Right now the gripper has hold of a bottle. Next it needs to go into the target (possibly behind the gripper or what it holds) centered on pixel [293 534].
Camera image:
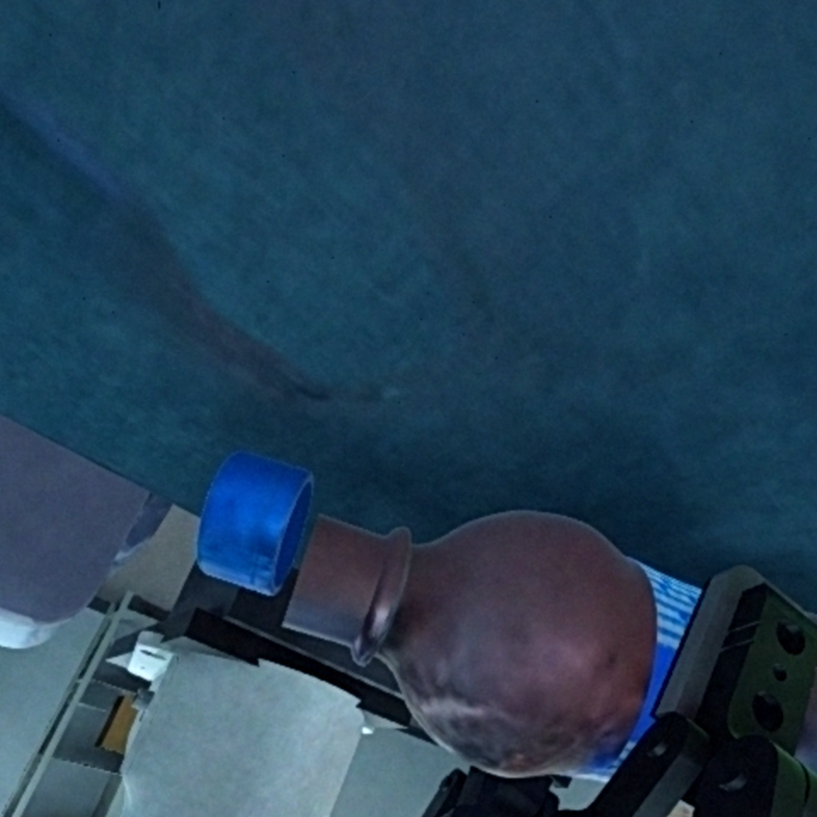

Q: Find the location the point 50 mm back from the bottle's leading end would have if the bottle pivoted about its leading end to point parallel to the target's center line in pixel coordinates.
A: (515, 639)
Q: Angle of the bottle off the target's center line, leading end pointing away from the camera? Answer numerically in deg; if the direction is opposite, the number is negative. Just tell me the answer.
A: -5
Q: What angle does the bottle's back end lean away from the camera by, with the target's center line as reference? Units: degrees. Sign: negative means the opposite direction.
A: 5
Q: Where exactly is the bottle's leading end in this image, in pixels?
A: (298, 569)
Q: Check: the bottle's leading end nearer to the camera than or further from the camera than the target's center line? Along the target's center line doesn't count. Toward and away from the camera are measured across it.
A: Nearer
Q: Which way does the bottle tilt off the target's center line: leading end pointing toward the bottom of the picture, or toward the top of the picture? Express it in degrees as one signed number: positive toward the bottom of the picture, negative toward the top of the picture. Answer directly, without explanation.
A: 0
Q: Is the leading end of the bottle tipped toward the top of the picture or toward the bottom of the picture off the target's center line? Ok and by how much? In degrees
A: 0°
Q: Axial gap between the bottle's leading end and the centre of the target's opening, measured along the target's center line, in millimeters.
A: 5 mm
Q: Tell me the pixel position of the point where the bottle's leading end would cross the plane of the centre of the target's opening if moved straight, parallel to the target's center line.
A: (276, 561)
